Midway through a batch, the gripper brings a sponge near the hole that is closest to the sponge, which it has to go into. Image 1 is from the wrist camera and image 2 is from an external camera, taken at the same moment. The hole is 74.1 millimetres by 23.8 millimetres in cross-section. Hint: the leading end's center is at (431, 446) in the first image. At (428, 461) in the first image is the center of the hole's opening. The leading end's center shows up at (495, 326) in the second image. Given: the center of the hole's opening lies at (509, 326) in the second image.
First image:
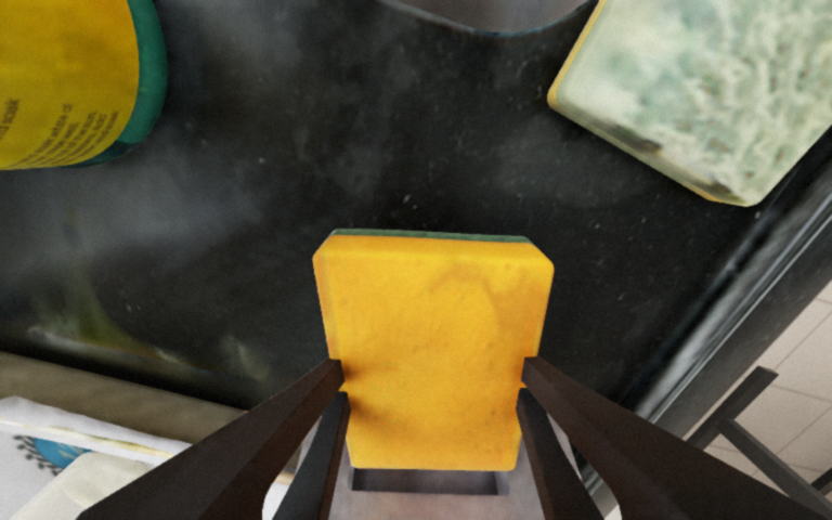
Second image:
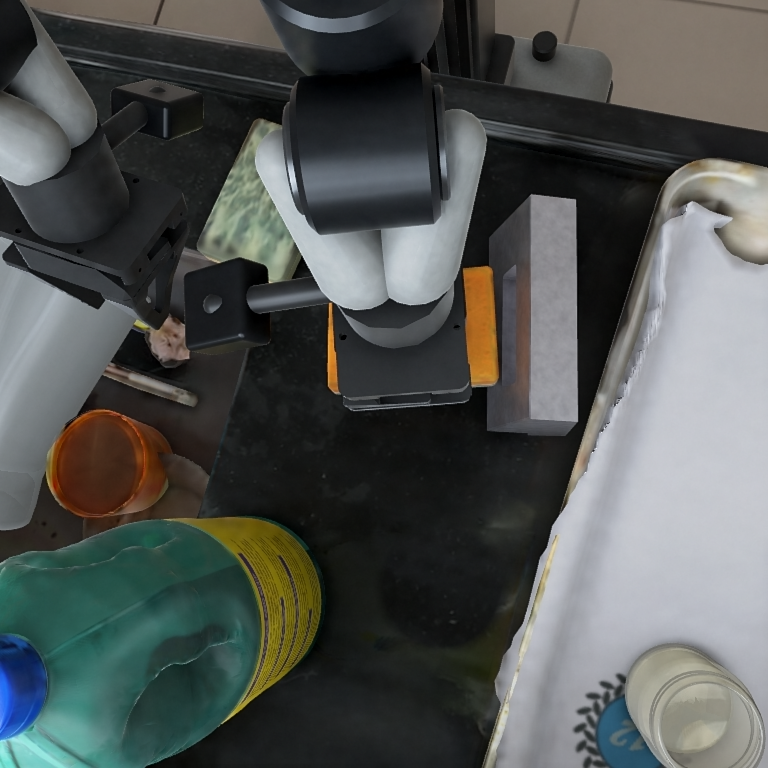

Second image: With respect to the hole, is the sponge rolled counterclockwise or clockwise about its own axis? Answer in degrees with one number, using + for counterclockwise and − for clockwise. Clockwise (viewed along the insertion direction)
-1
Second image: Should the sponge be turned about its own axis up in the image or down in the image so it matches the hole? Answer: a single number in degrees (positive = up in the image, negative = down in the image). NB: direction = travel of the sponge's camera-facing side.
+1
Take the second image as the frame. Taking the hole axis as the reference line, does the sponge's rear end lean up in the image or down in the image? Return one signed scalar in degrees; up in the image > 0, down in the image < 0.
-8
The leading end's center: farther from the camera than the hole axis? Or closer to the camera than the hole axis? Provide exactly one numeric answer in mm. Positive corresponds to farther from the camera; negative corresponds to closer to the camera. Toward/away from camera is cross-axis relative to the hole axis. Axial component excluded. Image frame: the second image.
+4
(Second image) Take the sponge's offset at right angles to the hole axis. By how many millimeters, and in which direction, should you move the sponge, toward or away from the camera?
4 mm toward the camera
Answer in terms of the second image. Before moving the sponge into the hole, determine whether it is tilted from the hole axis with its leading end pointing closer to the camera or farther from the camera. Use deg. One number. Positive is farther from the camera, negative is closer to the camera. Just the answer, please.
-14
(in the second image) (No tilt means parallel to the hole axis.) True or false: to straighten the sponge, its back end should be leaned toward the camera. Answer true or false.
true
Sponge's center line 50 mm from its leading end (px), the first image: (433, 368)
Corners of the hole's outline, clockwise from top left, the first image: (355, 430), (500, 436), (511, 496), (345, 490)
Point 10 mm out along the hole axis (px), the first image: (430, 455)
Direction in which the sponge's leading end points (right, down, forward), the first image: [0.01, 0.90, 0.43]
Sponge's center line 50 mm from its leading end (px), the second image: (415, 330)
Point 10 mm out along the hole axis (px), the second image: (493, 325)
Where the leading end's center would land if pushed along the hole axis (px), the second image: (506, 327)
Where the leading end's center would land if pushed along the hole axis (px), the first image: (430, 451)
